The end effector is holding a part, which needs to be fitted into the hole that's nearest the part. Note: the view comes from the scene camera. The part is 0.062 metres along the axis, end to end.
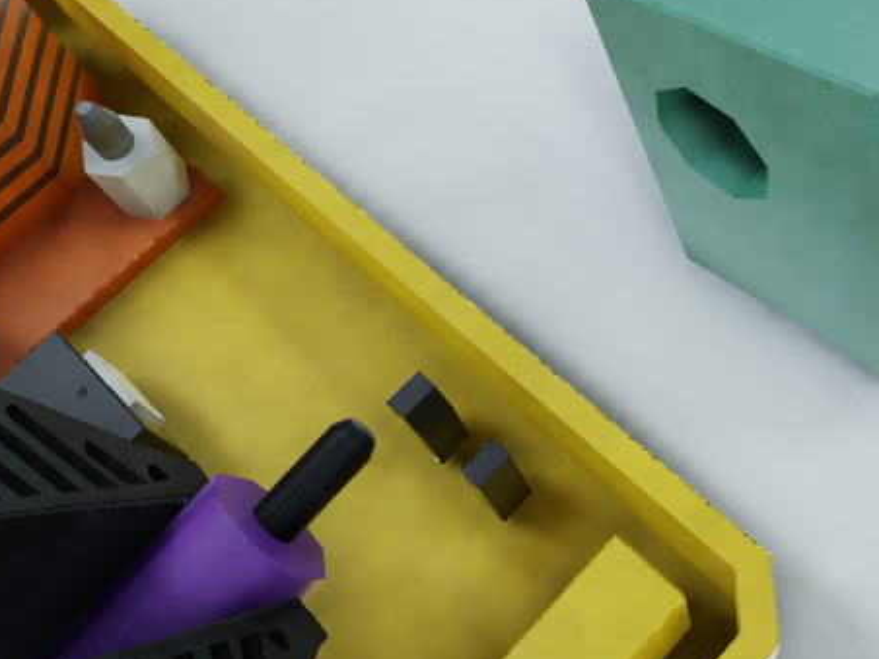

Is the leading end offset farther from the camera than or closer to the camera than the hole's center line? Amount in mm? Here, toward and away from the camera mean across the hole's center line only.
1.9 mm farther
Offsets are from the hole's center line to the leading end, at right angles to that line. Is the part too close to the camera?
No.
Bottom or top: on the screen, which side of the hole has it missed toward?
top
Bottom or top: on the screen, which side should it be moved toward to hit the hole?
bottom
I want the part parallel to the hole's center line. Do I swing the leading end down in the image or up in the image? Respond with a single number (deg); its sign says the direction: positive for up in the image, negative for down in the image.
-1.7
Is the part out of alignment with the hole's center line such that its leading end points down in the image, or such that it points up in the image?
up
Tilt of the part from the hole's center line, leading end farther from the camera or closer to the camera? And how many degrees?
14.1° closer
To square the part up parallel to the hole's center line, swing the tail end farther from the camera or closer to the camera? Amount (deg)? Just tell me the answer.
14.1° closer
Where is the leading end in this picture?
[363, 428]
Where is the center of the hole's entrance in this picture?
[710, 145]
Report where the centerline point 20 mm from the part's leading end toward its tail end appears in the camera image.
[242, 556]
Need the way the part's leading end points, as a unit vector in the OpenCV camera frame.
[0.69, -0.73, -0.01]
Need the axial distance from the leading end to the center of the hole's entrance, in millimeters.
53.7
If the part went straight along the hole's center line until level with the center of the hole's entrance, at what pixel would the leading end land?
[677, 120]
